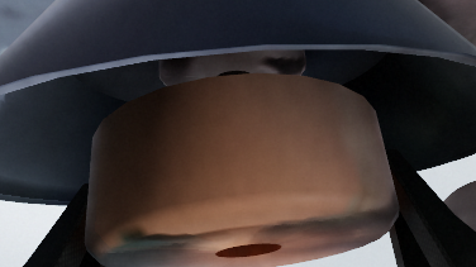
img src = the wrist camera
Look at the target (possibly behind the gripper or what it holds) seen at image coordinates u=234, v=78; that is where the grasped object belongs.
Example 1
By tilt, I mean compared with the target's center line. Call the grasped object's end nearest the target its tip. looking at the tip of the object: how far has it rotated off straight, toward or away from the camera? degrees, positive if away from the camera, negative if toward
+9°
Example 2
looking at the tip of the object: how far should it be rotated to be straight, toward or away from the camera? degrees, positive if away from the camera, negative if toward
-9°
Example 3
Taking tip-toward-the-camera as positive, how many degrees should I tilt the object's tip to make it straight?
9 degrees
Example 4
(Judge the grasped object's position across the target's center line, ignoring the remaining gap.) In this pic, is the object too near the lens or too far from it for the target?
Too near
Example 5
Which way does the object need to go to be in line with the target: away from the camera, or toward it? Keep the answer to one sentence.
It needs to go away from the camera.
